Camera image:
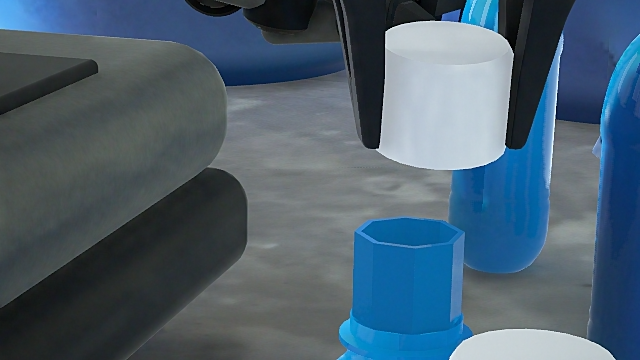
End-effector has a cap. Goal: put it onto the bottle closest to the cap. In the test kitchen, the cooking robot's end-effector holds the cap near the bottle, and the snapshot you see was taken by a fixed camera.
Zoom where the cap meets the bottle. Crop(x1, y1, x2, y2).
crop(280, 0, 640, 360)
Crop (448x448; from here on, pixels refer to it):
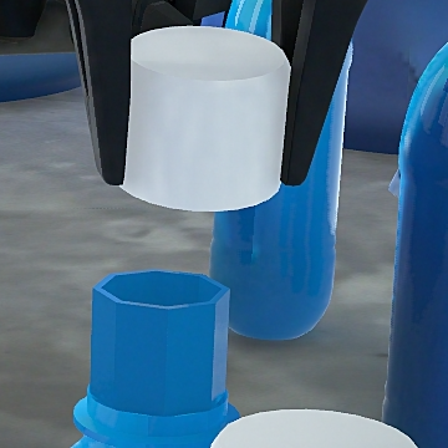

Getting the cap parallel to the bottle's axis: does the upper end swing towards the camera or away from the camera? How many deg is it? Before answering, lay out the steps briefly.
Leading end at [196, 176]
20 mm back along its center line: [203, 73]
If it were straight, that would be at [200, 68]
The difference has a component of 3.5 px towards the camera
At about 1.01 px/mm, that's 3.5 / 1.01 = 3.5 mm
Its upper end leans asin(3.5 / 20) = 10° that way, so its leading end points away from the camera
Final answer: 10° away

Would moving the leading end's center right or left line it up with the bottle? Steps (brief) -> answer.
Leading end at [196, 176], bottle at [161, 288]
Gap along the axis ≈ 21.5 mm
Pushed straight on, it lands at [191, 289]
Its miss has a component of 30.5 px right
Scale that way ≈ 5.39 px/mm
Offset = 30.5 / 5.39 = 5.7 mm
Final answer: left
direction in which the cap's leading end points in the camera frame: [-0.03, 0.91, 0.42]
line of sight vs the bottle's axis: 73°
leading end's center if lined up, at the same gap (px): [165, 175]
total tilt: 10°
